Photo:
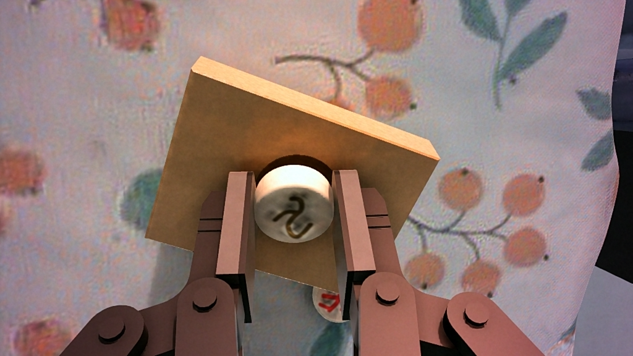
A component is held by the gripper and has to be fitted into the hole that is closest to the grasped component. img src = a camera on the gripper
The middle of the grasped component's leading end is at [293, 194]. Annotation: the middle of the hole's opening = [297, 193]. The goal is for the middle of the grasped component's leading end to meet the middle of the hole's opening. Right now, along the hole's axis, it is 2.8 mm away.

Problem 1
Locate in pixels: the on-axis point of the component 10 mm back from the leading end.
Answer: [294, 216]
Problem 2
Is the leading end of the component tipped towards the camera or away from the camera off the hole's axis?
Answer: Towards
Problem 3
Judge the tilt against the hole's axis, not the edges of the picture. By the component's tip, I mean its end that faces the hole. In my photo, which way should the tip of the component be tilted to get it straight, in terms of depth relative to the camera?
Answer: Away from the camera
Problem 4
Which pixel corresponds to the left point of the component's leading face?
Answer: [255, 194]
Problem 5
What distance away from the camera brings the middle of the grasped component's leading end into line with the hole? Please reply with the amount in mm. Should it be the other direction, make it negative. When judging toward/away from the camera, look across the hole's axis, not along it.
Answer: 1.5
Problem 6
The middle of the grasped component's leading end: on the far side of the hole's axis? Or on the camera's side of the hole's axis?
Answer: Camera's side
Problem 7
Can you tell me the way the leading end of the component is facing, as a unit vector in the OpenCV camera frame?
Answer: [-0.05, -0.61, 0.79]
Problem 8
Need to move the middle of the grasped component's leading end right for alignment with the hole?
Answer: Yes
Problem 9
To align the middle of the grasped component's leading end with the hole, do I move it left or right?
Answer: Right
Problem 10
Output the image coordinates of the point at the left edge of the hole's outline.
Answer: [253, 193]
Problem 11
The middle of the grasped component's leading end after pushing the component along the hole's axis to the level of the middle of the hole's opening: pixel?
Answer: [293, 189]
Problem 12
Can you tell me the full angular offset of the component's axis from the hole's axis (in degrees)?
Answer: 10°
